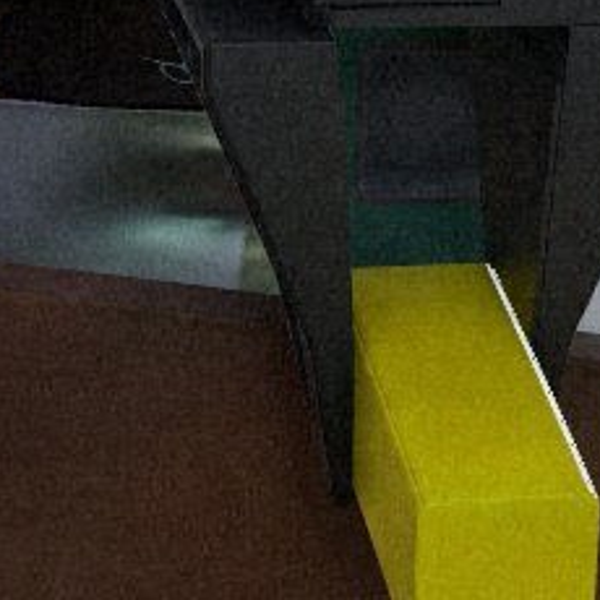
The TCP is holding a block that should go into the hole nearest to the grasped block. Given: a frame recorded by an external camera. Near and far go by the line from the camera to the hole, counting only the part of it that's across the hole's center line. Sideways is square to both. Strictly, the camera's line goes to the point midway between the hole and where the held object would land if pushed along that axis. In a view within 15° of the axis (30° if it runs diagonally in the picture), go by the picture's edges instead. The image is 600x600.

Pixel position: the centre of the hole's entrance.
(440, 124)

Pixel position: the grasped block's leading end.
(410, 339)

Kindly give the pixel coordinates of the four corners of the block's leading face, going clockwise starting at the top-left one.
(329, 266), (495, 260), (489, 411), (325, 418)

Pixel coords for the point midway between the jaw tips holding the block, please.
(422, 492)

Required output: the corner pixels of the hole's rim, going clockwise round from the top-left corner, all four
(365, 50), (524, 48), (514, 196), (357, 199)

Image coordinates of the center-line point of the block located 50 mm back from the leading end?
(465, 477)

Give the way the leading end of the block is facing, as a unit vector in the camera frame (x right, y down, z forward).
[-0.15, -0.37, 0.92]

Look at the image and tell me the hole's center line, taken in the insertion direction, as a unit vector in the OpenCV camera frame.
[-0.14, -0.38, 0.91]

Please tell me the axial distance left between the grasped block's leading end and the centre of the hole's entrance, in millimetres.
73.9 mm

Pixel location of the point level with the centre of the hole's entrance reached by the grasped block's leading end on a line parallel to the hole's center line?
(343, 162)

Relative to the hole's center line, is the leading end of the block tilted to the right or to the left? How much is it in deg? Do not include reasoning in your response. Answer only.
left, 1 deg

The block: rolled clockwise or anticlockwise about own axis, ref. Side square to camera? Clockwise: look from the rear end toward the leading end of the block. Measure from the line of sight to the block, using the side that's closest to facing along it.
clockwise

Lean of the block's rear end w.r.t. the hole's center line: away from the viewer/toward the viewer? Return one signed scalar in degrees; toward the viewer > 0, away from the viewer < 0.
0

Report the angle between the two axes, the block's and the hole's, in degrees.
1 deg
